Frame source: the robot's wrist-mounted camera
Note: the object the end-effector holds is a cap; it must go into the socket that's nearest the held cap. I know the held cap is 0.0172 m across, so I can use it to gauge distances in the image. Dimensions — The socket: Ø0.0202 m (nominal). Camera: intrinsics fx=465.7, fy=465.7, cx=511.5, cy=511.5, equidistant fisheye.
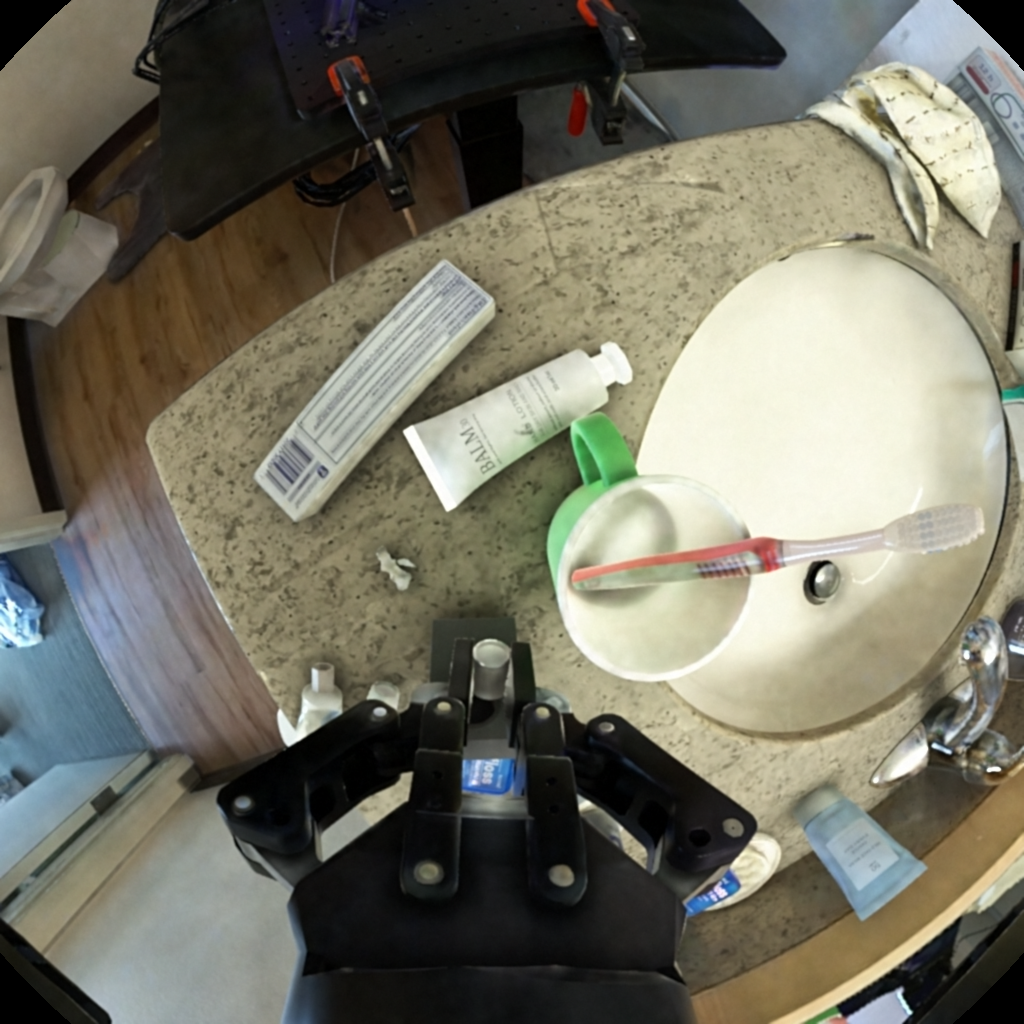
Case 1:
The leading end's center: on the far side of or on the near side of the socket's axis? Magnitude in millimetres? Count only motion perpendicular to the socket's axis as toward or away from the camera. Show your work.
Leading end at [489, 683], socket at [472, 703]
Gap along the axis ≈ 18.6 mm
Pushed straight in, it lands at [489, 705]
Its miss has a component of 2.9 px to the near side
Scale that way ≈ 2.04 px/mm
Offset = 2.9 / 2.04 = 1.4 mm
Answer: Near side, 1.4 mm
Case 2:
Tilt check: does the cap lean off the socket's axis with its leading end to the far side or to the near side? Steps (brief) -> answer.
Leading end at [489, 683]
10 mm back along its center line: [491, 666]
If it were straight, that would be at [489, 669]
The difference has a component of 3.2 px to the far side
At about 2.23 px/mm, that's 3.2 / 2.23 = 1.4 mm
Its tail end leans asin(1.4 / 10) = 8° that way, so its leading end points to the near side
Answer: Near side
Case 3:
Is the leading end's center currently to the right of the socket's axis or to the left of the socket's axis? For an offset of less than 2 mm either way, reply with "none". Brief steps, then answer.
Leading end at [489, 683], socket at [472, 703]
Gap along the axis ≈ 18.6 mm
Pushed straight in, it lands at [489, 705]
Its miss has a component of 17.7 px right
Scale that way ≈ 2.38 px/mm
Offset = 17.7 / 2.38 = 7.4 mm
Answer: Right
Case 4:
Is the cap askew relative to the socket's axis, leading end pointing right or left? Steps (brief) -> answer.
Leading end at [489, 683]
10 mm back along its center line: [491, 666]
If it were straight, that would be at [489, 669]
The difference has a component of 1.9 px right
At about 2.69 px/mm, that's 1.9 / 2.69 = 0.7 mm
Its tail end leans asin(0.7 / 10) = 4° that way, so its leading end points left
Answer: Left
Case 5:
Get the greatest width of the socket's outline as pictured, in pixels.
48 px
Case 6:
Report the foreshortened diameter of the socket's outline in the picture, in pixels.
41 px
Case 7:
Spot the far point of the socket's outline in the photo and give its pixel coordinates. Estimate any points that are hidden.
[471, 683]
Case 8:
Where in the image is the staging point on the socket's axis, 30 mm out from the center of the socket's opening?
[469, 665]
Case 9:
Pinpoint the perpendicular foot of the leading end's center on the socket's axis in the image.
[470, 681]
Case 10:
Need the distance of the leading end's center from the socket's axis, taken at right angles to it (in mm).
7.6 mm
